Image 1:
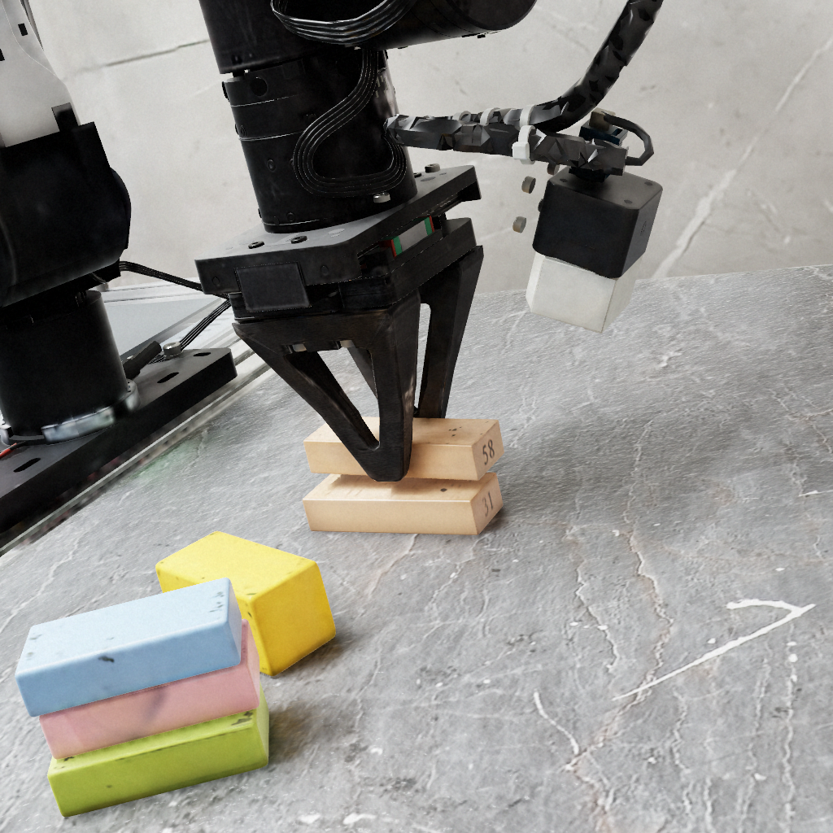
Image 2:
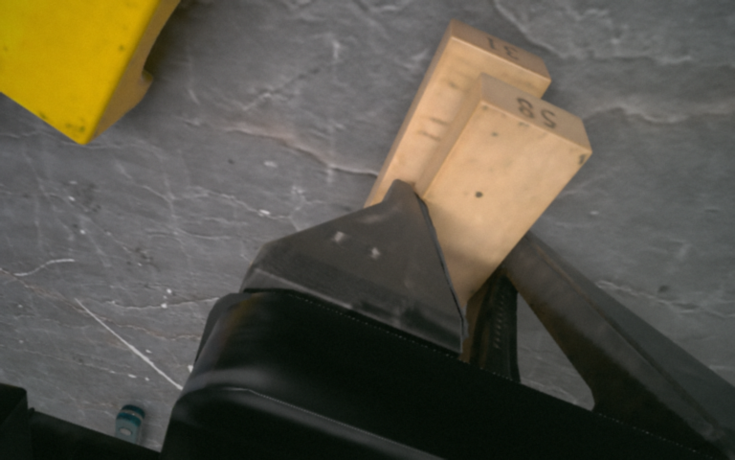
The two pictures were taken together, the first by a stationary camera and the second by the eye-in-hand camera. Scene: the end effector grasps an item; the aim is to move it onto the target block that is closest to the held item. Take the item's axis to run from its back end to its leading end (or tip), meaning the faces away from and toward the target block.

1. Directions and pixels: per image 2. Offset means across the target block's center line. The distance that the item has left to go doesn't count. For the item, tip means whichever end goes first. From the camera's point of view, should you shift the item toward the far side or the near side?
The near side
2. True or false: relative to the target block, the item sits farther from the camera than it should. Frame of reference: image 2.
True
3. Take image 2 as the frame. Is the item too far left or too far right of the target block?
right
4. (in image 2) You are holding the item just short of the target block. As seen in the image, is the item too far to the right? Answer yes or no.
Yes
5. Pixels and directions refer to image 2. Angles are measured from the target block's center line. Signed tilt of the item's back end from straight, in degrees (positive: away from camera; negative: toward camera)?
+2°
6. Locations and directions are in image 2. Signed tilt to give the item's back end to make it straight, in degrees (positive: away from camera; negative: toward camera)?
-2°
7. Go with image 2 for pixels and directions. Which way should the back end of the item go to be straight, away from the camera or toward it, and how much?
Toward the camera, 2 degrees.
